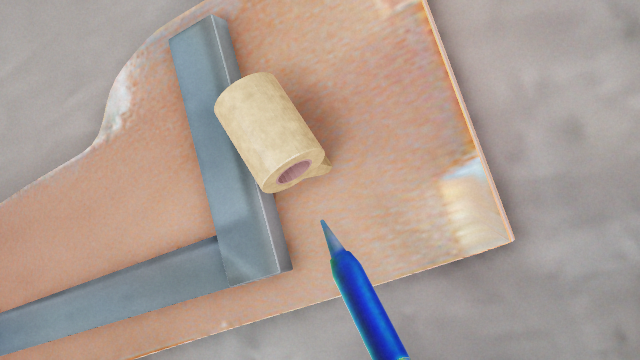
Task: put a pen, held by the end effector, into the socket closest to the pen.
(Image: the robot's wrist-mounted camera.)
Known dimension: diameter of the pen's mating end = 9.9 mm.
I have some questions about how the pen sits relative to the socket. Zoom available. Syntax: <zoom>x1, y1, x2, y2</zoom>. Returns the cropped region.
<zoom>200, 120, 400, 320</zoom>
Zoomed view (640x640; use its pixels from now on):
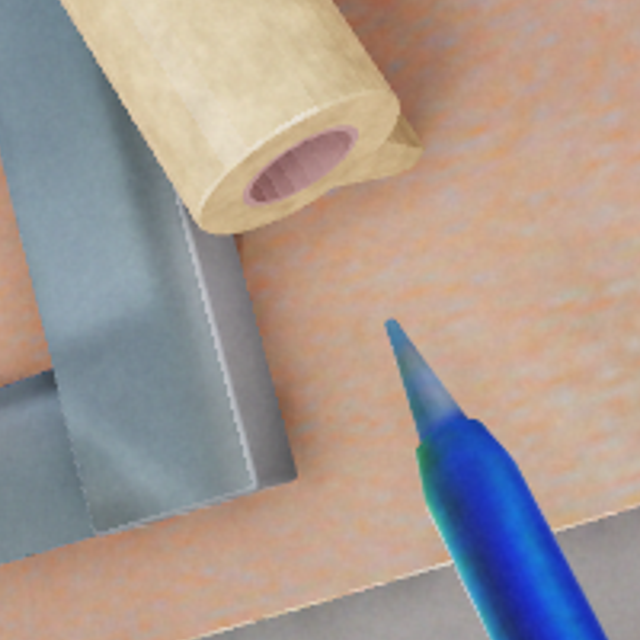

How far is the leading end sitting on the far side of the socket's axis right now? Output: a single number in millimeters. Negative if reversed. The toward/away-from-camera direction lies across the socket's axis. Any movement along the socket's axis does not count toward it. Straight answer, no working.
-8.6

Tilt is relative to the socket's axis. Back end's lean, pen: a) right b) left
b

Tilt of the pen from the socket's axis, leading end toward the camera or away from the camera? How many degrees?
away, 19.9 degrees

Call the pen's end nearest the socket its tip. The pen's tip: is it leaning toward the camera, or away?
away
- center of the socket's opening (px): (300, 166)
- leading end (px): (390, 322)
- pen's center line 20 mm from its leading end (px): (455, 452)
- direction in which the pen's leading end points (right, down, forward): [-0.37, -0.71, 0.60]
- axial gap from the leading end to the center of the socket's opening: 26.2 mm
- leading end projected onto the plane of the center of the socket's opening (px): (281, 152)
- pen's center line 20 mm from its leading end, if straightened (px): (478, 460)
